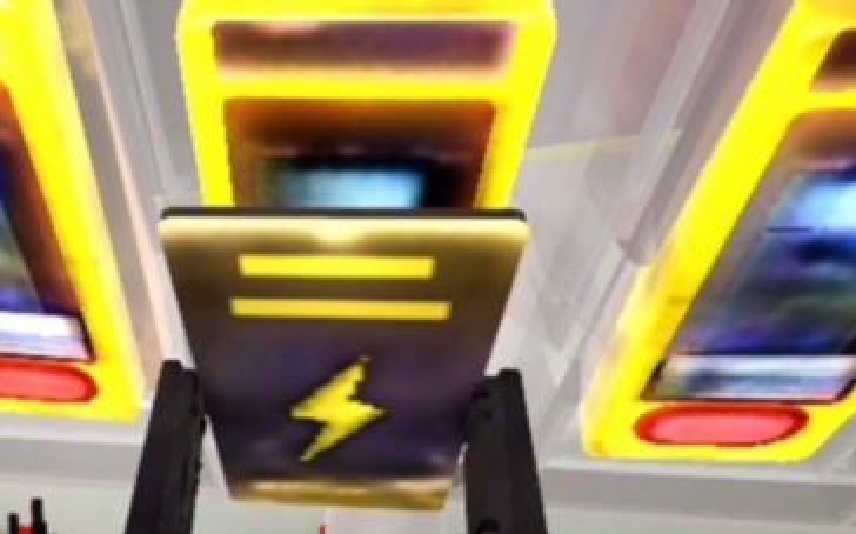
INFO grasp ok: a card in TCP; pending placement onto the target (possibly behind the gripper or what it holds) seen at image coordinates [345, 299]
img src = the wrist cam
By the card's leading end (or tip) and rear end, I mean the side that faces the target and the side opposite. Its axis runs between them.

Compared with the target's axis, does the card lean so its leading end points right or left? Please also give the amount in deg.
left, 1 degree
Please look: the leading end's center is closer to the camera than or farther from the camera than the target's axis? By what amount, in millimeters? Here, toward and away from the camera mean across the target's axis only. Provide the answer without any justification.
closer, 14.1 mm
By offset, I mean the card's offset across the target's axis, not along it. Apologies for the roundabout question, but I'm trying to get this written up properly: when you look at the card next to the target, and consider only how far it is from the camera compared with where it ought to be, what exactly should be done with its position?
Move it farther from the camera
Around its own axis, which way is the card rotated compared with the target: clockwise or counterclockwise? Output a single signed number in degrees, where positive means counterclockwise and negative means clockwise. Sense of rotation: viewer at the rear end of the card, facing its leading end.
+1
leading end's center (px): x=336, y=393
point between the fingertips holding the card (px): x=336, y=388
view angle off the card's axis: 57 degrees
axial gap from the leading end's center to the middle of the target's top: 34.3 mm
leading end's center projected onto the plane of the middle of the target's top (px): x=343, y=254
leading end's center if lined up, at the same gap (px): x=339, y=433
